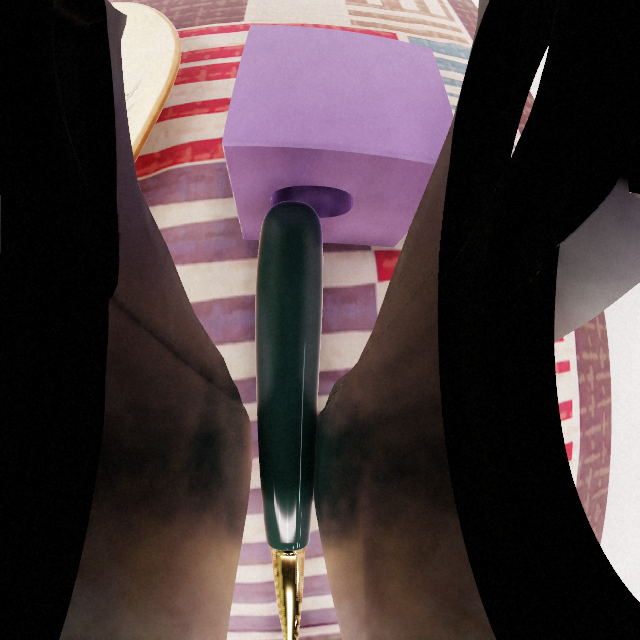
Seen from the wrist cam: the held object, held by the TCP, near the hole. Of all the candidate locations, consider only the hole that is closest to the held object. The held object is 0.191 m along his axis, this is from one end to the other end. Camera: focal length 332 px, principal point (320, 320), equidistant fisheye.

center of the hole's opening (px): (311, 202)
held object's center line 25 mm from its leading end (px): (289, 299)
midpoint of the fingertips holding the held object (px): (287, 410)
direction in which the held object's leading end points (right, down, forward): [0.01, -0.99, 0.16]
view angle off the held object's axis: 61°
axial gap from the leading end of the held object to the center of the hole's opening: 0.3 mm
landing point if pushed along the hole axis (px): (292, 203)
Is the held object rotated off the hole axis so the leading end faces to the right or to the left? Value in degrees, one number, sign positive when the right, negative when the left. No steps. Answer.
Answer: 0
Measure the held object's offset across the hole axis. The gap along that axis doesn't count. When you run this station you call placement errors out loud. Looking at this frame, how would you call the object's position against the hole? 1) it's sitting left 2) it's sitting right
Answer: 1
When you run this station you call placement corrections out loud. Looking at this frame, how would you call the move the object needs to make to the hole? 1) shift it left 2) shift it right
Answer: 2
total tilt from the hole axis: 0°
